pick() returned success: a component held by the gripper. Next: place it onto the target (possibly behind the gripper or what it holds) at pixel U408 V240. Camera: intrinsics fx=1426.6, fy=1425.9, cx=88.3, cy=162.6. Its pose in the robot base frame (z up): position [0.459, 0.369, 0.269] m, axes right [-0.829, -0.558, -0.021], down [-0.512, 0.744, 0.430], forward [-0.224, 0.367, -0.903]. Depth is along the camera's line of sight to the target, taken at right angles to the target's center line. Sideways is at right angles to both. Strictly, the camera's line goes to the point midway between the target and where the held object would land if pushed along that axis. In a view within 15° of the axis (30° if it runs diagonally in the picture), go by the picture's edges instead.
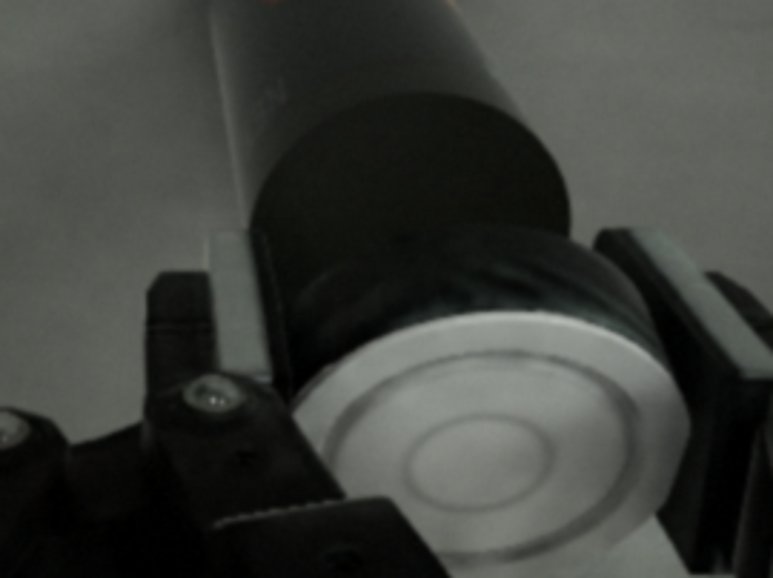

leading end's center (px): (454, 370)
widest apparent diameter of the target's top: 326 px
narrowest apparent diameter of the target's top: 278 px
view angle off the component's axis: 47°
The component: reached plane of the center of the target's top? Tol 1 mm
no
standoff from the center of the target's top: 31.0 mm
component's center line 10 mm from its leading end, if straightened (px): (475, 427)
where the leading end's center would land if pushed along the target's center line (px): (401, 230)
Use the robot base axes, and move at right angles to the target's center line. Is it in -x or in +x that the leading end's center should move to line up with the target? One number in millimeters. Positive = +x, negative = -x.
-1.6
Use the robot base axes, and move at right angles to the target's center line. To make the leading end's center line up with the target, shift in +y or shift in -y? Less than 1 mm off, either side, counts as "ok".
ok
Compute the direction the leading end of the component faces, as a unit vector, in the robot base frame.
[0.12, -0.18, -0.98]
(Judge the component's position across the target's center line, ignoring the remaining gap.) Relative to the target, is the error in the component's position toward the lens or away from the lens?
Toward the lens
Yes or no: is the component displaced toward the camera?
Yes
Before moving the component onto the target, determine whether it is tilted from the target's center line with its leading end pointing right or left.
right
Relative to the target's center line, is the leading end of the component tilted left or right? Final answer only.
right
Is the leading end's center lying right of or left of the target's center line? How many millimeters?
0.3 mm left
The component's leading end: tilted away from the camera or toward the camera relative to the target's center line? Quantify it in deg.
11° toward
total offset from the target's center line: 1.7 mm
